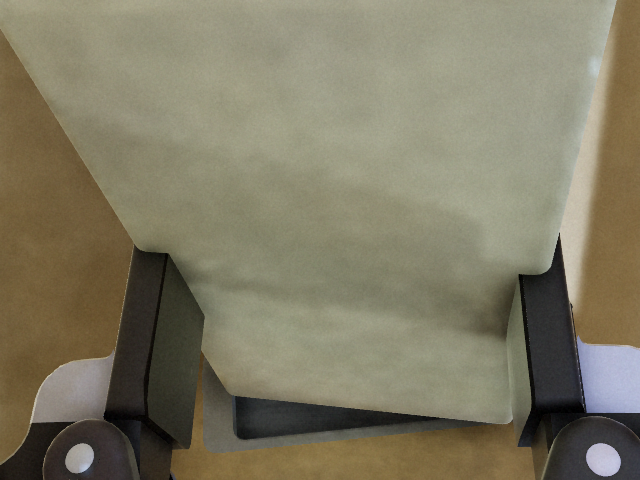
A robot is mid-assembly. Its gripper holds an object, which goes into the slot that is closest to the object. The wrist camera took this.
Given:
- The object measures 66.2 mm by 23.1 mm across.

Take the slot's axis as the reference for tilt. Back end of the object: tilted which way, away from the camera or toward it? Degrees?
Toward the camera, 2°
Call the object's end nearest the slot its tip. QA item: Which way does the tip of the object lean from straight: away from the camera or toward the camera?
The tip leans 2° away from the camera.
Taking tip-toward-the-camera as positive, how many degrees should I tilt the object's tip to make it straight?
2 degrees
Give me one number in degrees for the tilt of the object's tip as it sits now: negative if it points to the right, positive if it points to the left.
-8°
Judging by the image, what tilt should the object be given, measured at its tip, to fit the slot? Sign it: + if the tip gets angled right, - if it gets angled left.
-8°
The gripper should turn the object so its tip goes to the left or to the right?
So the tip goes to the left.
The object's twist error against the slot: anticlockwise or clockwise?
The twist error is clockwise.
